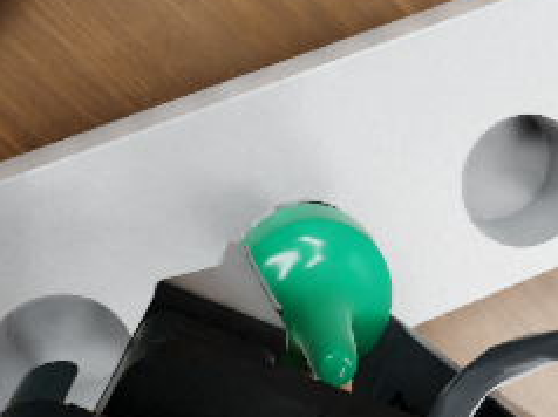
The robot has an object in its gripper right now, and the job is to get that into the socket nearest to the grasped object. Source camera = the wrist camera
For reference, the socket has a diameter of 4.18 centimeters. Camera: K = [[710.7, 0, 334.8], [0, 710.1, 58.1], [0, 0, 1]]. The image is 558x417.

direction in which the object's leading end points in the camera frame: [-0.16, -0.06, 0.98]
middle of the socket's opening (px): (302, 269)
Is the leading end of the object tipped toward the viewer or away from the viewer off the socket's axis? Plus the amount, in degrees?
1° away
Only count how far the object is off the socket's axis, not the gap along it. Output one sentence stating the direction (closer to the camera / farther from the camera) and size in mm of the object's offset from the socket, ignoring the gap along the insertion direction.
The object is 6.1 mm closer to the camera.
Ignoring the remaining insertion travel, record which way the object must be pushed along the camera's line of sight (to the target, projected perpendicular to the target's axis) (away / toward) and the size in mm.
Away, 6.1 mm
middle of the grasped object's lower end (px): (306, 280)
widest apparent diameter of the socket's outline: 144 px
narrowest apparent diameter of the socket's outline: 134 px
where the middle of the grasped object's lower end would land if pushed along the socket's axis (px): (297, 250)
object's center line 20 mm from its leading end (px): (317, 312)
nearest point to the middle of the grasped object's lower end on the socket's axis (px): (312, 302)
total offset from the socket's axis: 6.1 mm
